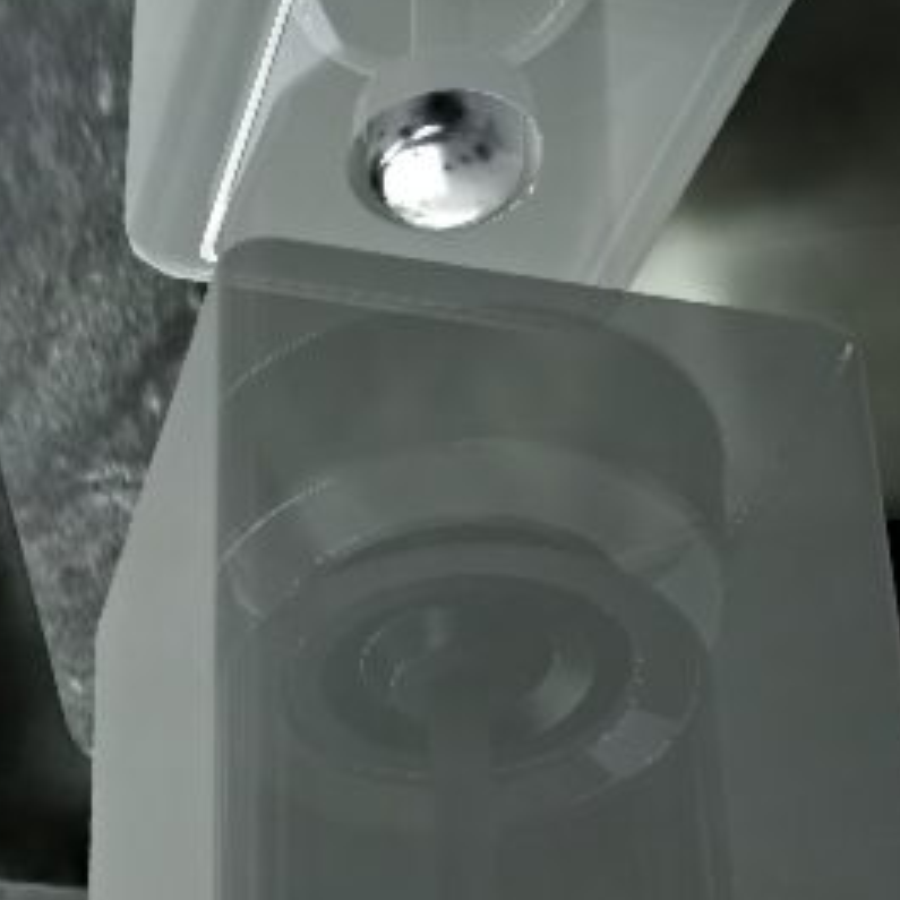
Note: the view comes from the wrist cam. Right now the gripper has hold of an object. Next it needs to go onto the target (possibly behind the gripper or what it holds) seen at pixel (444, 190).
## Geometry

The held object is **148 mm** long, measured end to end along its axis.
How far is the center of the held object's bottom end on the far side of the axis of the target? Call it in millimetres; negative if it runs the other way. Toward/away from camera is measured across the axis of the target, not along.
-4.5
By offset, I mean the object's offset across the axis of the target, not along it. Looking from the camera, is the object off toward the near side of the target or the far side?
Near side
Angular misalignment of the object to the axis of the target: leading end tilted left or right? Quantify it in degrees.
2° left
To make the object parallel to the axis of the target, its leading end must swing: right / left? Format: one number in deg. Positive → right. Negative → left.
2
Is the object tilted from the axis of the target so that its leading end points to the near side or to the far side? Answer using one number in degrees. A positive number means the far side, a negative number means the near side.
4
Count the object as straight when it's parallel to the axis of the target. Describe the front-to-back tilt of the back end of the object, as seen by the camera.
Leaning toward the camera
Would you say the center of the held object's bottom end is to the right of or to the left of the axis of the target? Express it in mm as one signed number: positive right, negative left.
0.2
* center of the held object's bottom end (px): [448, 494]
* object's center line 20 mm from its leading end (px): [458, 705]
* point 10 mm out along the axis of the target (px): [444, 284]
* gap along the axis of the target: 34.2 mm
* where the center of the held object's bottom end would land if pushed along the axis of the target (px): [445, 151]
